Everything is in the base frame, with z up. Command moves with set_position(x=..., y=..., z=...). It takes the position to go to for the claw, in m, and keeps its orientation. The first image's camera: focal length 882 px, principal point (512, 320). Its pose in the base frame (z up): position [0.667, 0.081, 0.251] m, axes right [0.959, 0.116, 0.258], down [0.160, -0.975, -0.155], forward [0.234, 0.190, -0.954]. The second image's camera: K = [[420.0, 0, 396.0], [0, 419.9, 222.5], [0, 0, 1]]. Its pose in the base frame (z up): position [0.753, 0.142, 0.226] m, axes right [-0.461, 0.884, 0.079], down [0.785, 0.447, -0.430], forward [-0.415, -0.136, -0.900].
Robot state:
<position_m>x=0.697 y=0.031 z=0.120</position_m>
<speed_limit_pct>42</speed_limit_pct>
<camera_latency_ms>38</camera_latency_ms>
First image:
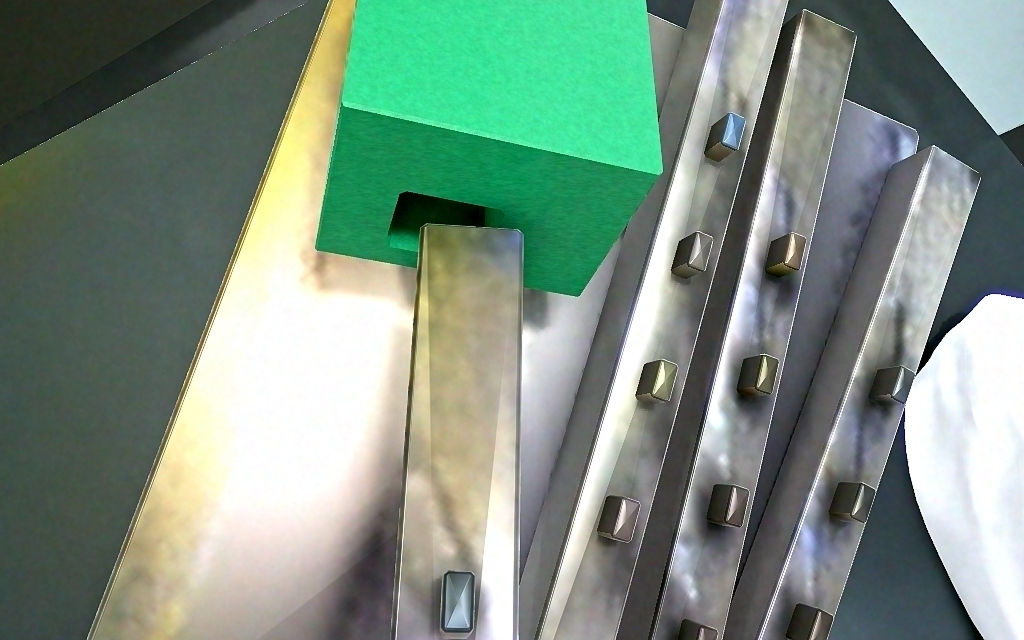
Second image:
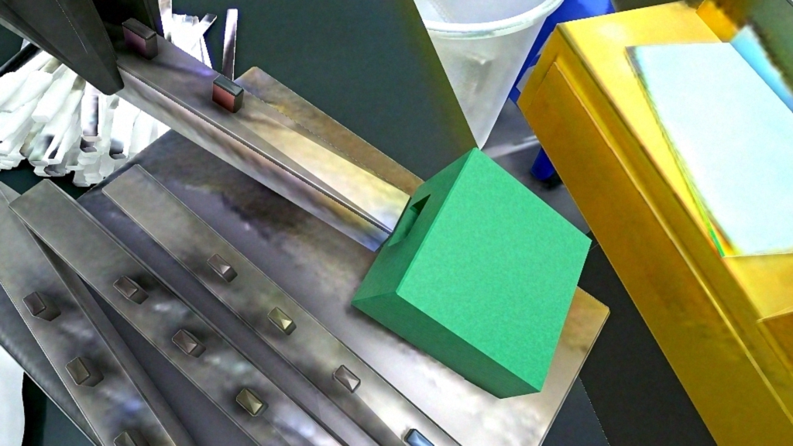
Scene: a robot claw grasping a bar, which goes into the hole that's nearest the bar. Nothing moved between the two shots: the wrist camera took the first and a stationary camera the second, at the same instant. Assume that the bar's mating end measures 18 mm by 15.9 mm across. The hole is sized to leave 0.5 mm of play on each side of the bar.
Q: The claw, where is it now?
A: x=0.697 y=0.031 z=0.120
